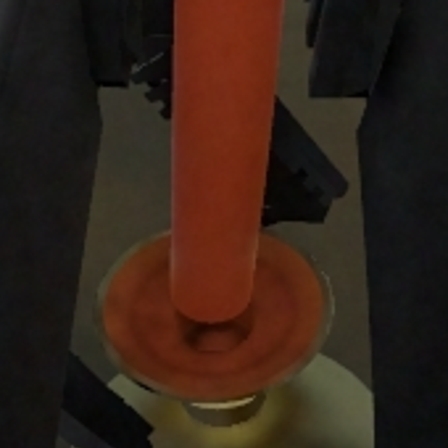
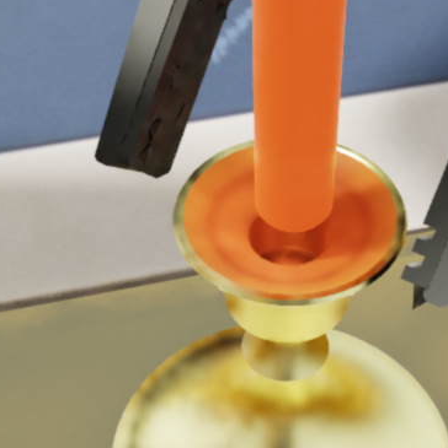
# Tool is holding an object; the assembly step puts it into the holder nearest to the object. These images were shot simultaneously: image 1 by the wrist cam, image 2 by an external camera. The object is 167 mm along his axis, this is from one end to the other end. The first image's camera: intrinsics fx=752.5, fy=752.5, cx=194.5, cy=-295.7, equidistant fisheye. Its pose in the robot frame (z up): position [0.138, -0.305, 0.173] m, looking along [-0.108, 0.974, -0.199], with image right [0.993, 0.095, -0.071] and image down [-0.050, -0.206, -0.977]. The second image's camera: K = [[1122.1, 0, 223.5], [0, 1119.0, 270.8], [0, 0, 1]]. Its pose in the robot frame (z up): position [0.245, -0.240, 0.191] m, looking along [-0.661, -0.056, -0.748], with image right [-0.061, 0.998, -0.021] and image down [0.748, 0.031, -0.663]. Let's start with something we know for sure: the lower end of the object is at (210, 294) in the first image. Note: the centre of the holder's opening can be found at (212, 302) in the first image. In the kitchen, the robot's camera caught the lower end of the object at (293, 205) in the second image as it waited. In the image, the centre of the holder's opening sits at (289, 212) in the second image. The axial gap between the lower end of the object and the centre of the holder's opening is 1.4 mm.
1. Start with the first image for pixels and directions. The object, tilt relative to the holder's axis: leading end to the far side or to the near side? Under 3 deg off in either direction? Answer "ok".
ok
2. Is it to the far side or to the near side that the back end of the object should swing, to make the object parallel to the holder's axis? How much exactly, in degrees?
1 deg to the far side
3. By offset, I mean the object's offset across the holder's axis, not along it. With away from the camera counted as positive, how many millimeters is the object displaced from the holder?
0.6 mm
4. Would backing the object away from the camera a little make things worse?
Yes
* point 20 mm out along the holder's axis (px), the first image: (203, 225)
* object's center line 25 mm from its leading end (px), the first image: (217, 193)
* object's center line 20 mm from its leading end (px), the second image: (296, 110)
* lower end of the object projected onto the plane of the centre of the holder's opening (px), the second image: (293, 211)
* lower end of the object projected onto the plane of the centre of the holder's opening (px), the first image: (211, 299)
